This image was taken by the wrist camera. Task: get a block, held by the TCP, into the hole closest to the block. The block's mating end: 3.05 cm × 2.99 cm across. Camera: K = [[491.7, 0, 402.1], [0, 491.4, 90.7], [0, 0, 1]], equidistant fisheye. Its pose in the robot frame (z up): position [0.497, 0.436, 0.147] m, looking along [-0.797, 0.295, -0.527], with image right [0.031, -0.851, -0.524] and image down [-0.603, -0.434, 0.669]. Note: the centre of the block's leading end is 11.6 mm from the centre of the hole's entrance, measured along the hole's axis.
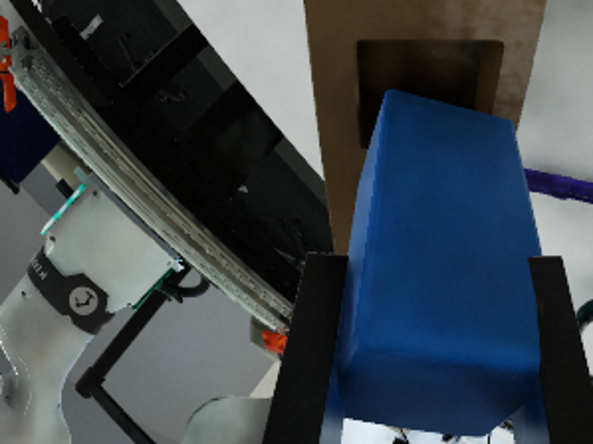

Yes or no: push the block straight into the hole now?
No. Tilt the block's tail end 4° to the right and 8° further from the camera, pivoting on its leading end. Twist it 14° anticlockwise, as seen from its tail end. Shift the block 0.75 cm nearer to the camera. Then slide it straight in.
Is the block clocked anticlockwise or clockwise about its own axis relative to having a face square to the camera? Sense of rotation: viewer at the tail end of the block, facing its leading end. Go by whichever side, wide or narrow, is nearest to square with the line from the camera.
clockwise
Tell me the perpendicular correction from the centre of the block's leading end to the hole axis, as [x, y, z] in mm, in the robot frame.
[7.3, 1.6, -1.1]
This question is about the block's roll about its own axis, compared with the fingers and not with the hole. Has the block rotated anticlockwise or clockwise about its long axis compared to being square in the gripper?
clockwise
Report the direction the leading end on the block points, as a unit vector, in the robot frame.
[-0.36, 0.45, -0.82]
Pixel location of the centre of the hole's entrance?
(426, 99)
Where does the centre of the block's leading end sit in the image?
(432, 155)
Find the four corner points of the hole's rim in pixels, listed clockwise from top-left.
(352, 40), (505, 39), (485, 147), (358, 150)
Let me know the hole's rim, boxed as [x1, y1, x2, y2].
[352, 39, 505, 150]
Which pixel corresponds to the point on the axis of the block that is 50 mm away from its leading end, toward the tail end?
(434, 347)
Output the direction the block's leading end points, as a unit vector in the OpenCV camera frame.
[0.04, -0.52, 0.85]
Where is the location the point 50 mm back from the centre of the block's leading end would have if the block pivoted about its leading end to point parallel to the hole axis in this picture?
(459, 362)
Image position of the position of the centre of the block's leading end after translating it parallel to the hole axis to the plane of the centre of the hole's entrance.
(427, 122)
